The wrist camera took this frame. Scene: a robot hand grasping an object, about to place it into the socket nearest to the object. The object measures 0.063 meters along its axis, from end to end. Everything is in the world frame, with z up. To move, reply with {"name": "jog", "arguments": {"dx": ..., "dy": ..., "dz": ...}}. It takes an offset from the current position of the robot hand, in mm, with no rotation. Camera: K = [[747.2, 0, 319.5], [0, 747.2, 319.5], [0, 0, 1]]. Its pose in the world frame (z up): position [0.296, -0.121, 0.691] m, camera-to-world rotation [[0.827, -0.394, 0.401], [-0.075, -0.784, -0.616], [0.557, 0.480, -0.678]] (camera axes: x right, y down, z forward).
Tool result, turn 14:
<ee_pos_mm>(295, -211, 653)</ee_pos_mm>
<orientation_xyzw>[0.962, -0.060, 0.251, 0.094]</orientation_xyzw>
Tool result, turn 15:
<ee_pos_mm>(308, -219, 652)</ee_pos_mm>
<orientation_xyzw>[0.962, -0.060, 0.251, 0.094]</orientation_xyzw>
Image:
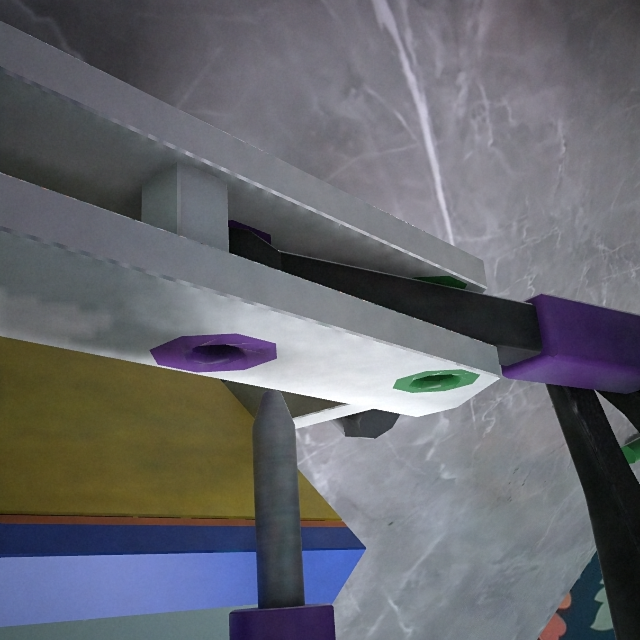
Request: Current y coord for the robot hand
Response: -219
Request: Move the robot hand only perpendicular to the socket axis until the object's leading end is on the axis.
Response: {"name": "jog", "arguments": {"dx": -7, "dy": 2, "dz": -3}}
